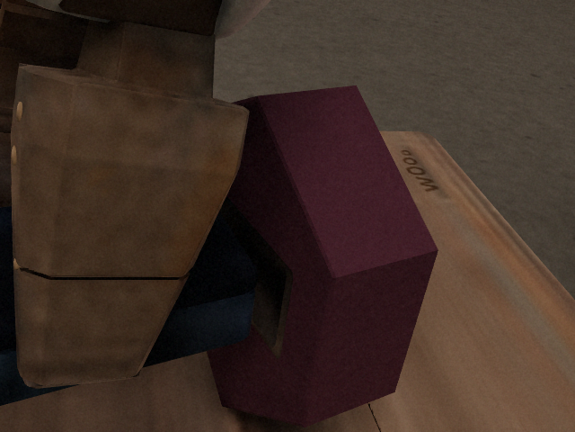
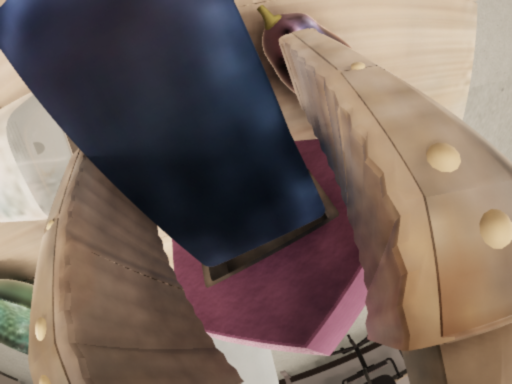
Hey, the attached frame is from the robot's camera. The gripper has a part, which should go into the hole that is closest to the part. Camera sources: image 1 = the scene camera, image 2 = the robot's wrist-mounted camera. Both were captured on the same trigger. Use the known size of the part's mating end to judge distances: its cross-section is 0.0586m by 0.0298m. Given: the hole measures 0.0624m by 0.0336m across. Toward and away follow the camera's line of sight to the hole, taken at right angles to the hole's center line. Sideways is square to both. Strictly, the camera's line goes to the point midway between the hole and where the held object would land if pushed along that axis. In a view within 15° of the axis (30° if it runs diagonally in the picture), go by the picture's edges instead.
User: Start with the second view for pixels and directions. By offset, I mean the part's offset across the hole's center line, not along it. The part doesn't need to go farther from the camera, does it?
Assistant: Yes, it does.

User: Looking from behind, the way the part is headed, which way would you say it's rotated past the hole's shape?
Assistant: Clockwise.

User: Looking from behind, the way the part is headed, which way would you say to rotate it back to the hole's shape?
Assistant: Counterclockwise.

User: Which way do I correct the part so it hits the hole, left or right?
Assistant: left

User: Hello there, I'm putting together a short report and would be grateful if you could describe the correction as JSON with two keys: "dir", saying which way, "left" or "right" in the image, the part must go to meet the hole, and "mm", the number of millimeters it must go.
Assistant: {"dir": "left", "mm": 1}

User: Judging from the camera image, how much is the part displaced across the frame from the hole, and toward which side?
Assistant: 1 mm toward the right

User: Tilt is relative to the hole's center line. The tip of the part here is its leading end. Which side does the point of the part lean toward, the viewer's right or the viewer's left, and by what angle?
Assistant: The viewer's left, 4°

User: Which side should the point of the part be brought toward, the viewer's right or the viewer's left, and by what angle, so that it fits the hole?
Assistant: The viewer's right, 4°
